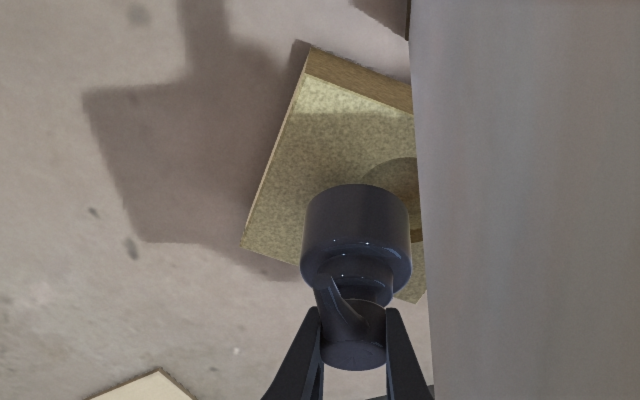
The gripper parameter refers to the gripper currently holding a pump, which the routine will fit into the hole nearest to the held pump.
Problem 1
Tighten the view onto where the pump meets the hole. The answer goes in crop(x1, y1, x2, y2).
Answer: crop(180, 10, 570, 400)
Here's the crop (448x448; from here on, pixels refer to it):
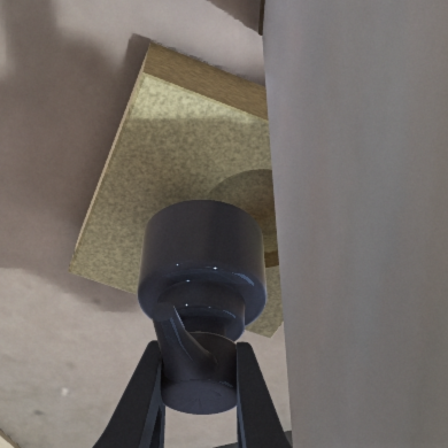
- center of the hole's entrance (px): [259, 221]
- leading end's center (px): [202, 240]
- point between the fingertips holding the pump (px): [200, 354]
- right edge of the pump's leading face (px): [263, 239]
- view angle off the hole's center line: 36°
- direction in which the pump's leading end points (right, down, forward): [0.07, -0.74, 0.67]
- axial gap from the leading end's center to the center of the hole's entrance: 16 mm
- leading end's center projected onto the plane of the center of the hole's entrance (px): [203, 210]
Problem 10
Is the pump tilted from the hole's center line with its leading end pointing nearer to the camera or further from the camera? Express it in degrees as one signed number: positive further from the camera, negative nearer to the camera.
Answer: -12
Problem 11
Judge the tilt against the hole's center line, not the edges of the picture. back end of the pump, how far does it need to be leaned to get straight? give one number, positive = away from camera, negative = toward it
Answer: -12°
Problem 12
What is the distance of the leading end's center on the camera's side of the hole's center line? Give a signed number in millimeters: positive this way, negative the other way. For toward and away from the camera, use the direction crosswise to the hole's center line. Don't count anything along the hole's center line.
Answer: 5
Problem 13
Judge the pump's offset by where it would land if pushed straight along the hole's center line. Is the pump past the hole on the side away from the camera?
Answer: No
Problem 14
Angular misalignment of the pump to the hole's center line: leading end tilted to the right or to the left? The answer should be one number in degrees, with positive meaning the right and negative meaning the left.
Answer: 1
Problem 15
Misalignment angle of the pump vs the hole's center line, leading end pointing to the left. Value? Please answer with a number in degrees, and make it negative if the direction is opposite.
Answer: -1
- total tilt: 12°
